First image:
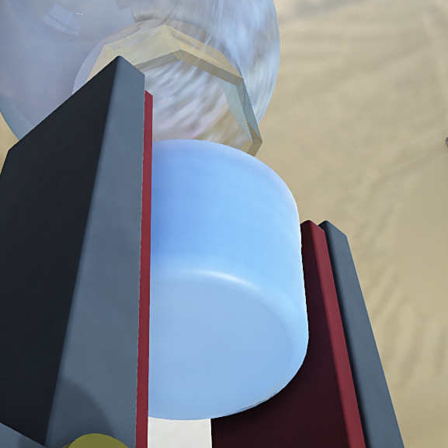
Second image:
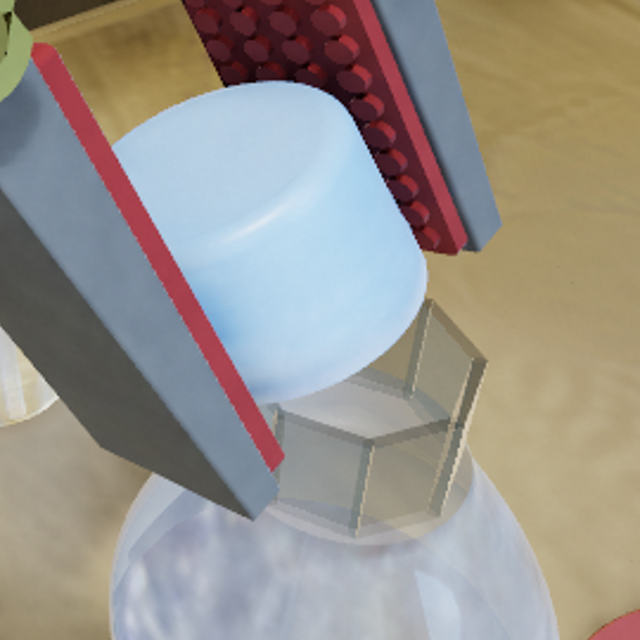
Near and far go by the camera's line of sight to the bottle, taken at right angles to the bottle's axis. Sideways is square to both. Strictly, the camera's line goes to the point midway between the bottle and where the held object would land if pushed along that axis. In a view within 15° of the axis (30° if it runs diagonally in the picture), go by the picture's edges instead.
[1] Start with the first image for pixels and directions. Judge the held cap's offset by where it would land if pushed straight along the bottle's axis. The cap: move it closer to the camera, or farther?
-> Closer

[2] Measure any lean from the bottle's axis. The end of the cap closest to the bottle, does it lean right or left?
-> It leans right.

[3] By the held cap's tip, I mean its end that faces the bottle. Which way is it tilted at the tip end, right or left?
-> right

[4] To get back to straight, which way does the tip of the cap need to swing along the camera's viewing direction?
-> Away from the camera

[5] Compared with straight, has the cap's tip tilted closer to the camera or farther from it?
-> Closer to the camera.
